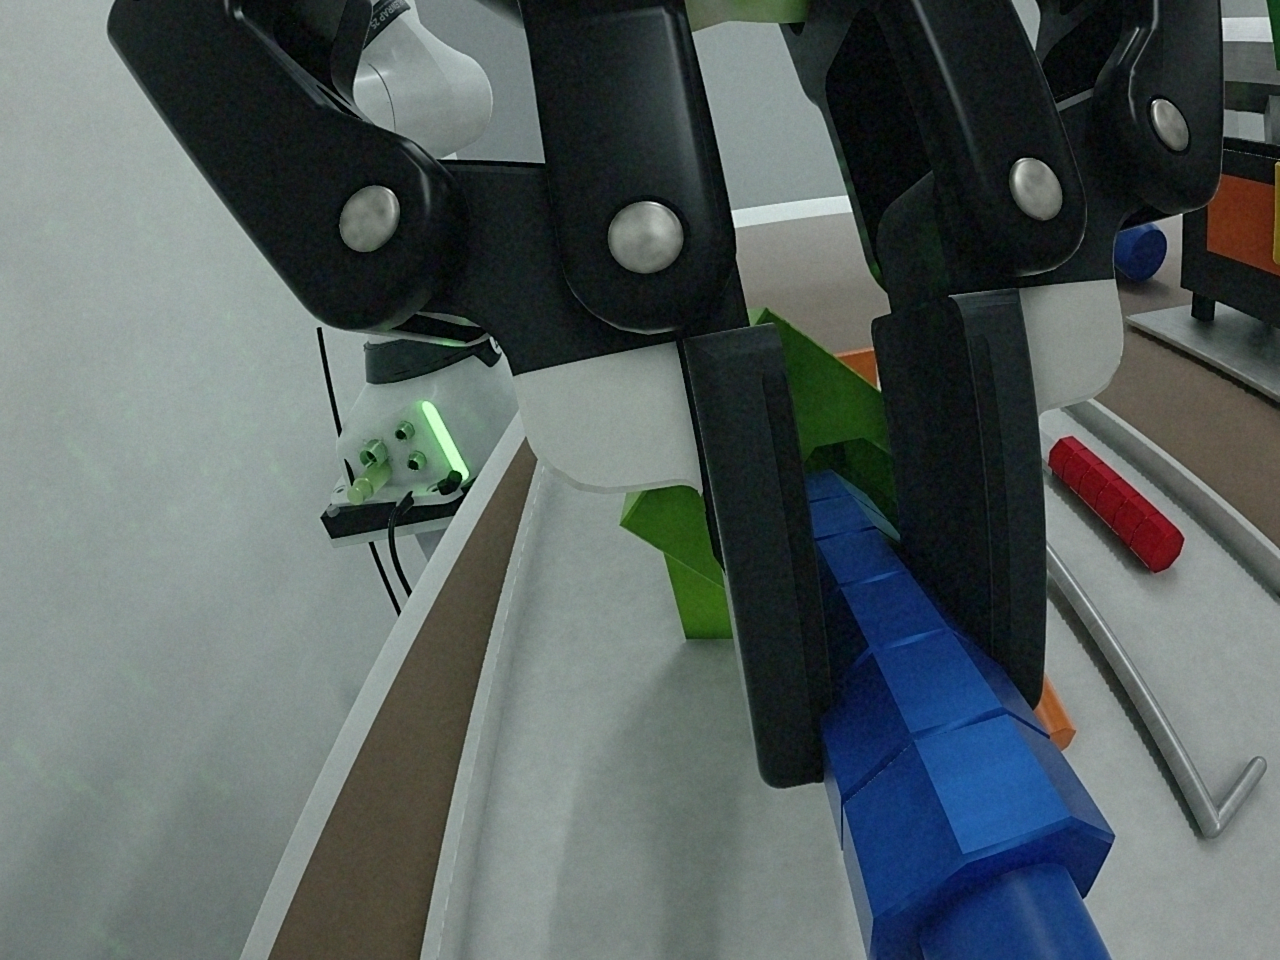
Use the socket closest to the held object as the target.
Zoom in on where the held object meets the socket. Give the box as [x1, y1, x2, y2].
[600, 360, 1040, 800]
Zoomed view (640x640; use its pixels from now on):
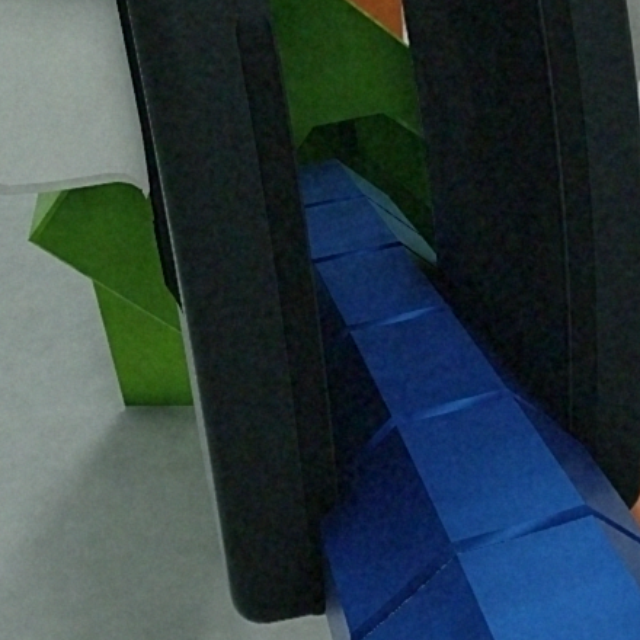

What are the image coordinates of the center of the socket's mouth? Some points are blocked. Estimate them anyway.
(364, 212)

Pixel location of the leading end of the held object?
(310, 241)

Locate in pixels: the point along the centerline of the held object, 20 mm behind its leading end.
(365, 346)

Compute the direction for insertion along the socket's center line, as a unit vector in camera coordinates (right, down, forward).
[0.04, -0.26, 0.97]

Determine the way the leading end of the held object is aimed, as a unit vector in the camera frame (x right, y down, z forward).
[0.04, -0.33, 0.94]

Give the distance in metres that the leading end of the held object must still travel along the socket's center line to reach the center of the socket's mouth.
0.0013 m

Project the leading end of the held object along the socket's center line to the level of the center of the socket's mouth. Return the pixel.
(307, 237)

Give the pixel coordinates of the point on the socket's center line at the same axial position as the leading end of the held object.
(367, 216)

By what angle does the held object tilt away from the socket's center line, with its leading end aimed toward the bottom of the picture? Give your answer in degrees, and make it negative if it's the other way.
-4

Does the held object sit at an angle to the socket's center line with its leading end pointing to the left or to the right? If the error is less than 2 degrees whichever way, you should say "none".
none

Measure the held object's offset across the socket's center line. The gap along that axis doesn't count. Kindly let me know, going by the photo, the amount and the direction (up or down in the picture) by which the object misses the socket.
Down, 2.6 mm

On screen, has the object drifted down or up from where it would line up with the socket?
Down
